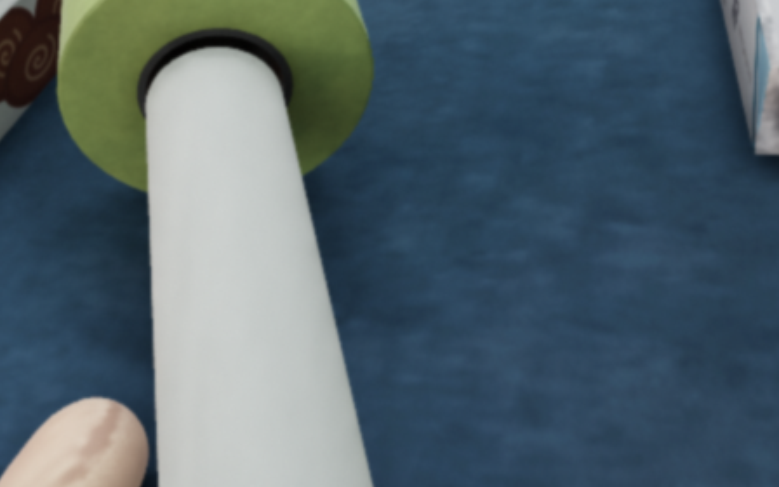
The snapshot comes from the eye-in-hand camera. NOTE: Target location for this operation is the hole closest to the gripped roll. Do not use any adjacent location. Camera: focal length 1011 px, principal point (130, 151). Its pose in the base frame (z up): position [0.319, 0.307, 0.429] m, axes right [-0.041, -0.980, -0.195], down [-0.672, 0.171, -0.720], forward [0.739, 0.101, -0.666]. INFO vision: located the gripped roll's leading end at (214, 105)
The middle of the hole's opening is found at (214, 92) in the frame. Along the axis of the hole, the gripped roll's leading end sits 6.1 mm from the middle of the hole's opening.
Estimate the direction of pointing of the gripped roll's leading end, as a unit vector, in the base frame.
[1.00, -0.01, -0.10]
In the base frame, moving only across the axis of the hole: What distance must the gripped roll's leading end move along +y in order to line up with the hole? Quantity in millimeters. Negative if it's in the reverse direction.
-0.5
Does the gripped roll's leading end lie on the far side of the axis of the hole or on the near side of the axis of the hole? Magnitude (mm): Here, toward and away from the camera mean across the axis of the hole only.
near side, 0.4 mm
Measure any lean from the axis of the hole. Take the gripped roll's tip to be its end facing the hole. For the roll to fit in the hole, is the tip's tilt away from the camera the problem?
Yes
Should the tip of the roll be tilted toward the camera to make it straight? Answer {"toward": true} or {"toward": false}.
{"toward": true}
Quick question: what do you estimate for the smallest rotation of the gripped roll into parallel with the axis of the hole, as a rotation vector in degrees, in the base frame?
[0, -6, -1]
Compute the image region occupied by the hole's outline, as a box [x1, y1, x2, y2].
[145, 35, 284, 143]
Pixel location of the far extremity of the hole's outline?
(220, 142)
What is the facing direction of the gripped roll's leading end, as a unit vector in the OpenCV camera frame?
[-0.01, -0.60, 0.80]
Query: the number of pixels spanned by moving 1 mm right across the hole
3.8
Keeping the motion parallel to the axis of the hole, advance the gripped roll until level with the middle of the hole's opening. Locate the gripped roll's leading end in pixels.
(212, 91)
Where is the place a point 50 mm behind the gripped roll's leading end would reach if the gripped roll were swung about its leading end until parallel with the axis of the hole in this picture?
(230, 250)
